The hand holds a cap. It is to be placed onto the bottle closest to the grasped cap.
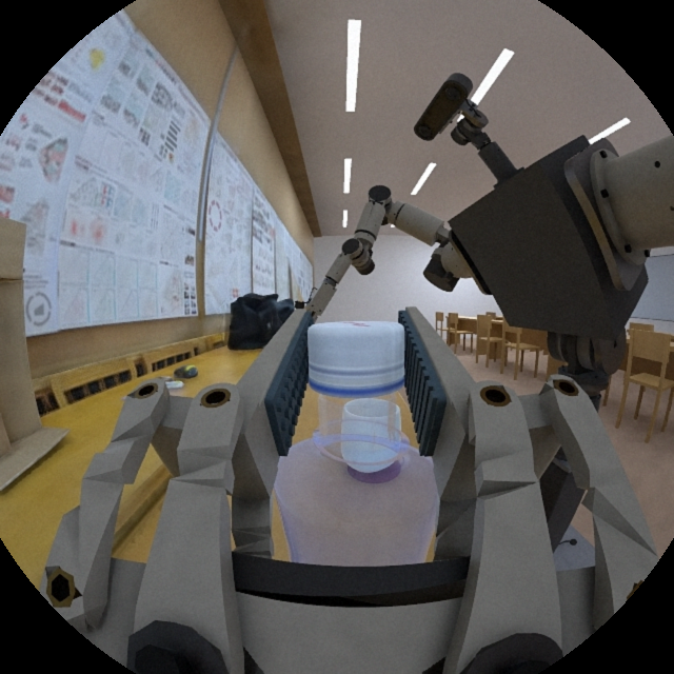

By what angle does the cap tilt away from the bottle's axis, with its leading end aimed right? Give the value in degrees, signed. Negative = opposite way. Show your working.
Leading end at [356, 382]
20 mm back along its center line: [355, 326]
If it were straight, that would be at [355, 326]
The difference has a component of 0.1 px right
At about 2.92 px/mm, that's 0.1 / 2.92 = 0.0 mm
Its upper end leans asin(0.0 / 20) = 0° that way
=> 0
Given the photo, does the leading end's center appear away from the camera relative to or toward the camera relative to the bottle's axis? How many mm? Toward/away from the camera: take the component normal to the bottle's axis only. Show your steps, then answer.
Leading end at [356, 382], bottle at [356, 393]
Gap along the axis ≈ 3.5 mm
Pushed straight on, it lands at [356, 392]
Its miss has a component of 1.4 px away from the camera
Scale that way ≈ 0.87 px/mm
Offset = 1.4 / 0.87 = 1.6 mm
=> away, 1.6 mm
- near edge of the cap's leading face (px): [357, 398]
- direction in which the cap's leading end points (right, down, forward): [0.03, 0.99, 0.12]
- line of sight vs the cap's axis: 74°
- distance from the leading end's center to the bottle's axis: 1.6 mm
